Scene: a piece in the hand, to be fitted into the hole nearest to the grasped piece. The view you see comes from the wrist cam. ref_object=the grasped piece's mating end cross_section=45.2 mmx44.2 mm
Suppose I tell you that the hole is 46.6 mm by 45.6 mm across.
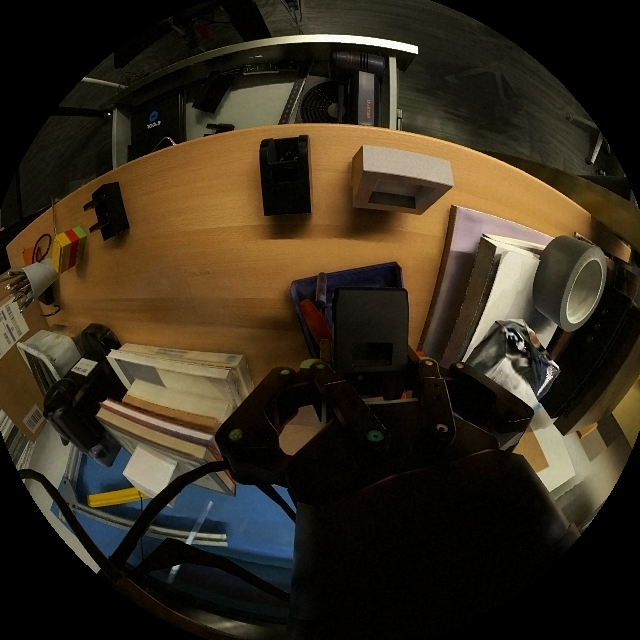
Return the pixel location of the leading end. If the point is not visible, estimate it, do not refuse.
(366, 289)
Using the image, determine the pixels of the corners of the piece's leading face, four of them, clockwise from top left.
(335, 286), (408, 287), (388, 292), (332, 291)
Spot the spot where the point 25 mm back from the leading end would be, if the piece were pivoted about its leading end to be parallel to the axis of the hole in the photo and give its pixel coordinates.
(364, 326)
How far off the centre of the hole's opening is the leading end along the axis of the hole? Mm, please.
81.9 mm
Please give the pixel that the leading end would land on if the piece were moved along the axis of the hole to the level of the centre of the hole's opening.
(367, 180)
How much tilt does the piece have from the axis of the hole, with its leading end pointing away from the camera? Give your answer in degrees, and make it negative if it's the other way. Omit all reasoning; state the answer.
1
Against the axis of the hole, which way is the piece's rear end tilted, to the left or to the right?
right
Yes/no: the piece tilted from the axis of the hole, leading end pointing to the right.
no
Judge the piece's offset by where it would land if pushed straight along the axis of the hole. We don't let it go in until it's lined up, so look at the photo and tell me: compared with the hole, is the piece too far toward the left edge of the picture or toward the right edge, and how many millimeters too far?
Toward the left edge, 25.0 mm
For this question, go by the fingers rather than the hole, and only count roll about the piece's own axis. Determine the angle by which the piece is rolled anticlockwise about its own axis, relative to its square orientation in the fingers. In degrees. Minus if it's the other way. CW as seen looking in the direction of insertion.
1
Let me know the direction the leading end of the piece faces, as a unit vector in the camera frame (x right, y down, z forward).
[0.00, -1.00, -0.04]
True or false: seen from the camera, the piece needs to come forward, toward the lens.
False
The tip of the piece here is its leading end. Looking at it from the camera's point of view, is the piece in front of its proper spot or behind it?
front
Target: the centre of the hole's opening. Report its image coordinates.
(399, 195)
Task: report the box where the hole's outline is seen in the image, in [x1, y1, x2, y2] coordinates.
[367, 178, 436, 209]
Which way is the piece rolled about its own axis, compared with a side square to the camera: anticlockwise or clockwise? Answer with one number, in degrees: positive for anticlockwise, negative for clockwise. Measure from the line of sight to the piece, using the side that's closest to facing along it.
-10
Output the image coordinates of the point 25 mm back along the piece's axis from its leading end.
(366, 327)
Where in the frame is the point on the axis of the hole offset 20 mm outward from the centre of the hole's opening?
(400, 217)
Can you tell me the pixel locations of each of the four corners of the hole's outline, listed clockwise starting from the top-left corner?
(377, 178), (436, 188), (415, 209), (367, 202)
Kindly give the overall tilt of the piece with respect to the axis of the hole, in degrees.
3°
